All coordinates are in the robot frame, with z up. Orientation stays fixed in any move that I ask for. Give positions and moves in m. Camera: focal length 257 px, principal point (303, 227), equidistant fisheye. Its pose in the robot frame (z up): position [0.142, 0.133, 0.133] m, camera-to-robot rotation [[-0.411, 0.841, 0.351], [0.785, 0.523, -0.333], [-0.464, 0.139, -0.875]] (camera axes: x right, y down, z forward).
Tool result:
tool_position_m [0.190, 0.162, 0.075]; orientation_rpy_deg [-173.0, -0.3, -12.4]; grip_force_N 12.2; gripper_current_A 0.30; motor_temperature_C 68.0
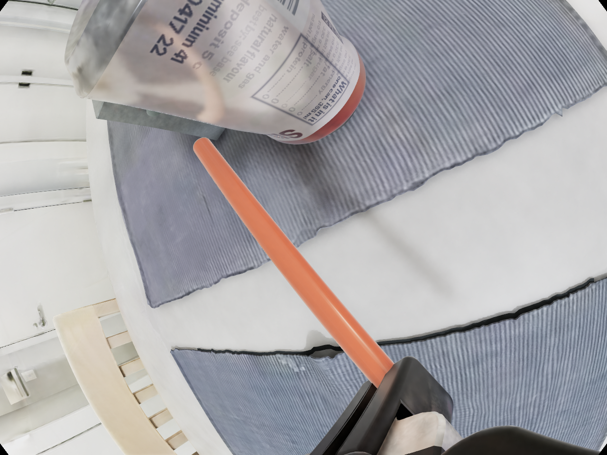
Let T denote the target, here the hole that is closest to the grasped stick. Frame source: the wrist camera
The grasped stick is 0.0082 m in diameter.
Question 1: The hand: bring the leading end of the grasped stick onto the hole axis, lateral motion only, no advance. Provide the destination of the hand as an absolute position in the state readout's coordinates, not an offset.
[0.200, 0.159, 0.076]
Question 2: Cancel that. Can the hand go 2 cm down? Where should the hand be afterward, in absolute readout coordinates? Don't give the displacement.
[0.190, 0.162, 0.055]
